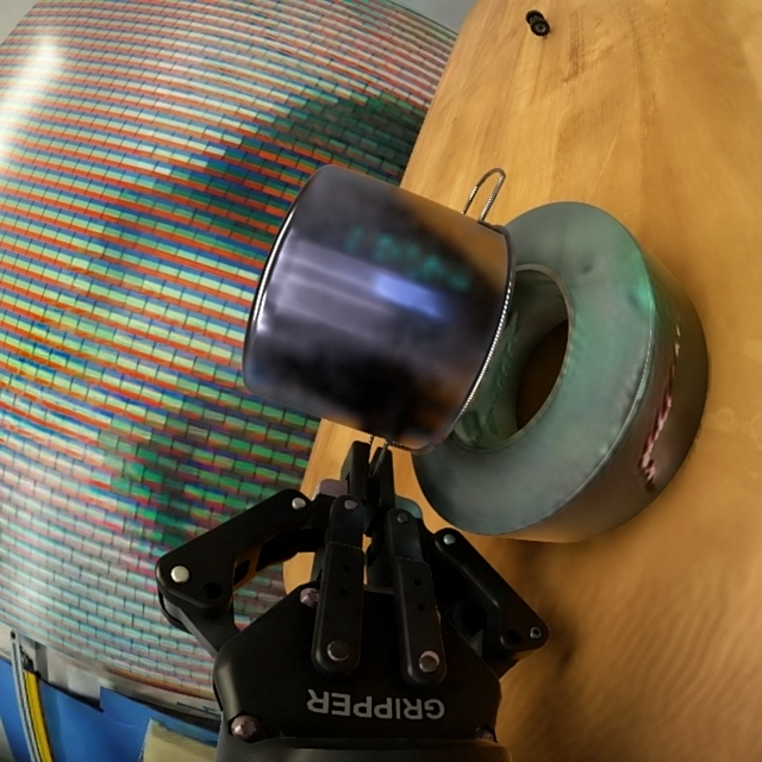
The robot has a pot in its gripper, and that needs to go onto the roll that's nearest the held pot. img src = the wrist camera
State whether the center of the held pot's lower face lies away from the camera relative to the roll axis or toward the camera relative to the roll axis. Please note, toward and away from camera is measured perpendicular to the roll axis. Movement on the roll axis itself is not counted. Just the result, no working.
away
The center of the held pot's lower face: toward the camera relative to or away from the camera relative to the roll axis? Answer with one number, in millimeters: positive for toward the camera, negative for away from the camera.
-6
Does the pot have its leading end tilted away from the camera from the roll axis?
no
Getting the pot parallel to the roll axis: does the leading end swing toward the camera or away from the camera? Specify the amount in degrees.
away, 12 degrees
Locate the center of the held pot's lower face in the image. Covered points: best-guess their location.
(452, 337)
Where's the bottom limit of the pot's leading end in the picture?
(408, 446)
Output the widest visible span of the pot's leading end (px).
245 px
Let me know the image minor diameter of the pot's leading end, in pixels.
72 px
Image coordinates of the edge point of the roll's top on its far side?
(430, 325)
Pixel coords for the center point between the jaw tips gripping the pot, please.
(365, 461)
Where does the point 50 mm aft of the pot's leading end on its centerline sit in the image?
(330, 292)
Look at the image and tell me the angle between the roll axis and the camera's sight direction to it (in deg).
55 degrees
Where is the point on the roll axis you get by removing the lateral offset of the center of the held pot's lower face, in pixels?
(459, 337)
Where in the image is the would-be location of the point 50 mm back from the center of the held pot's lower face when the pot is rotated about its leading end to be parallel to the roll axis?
(333, 289)
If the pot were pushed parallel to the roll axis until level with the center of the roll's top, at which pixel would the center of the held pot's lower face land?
(488, 353)
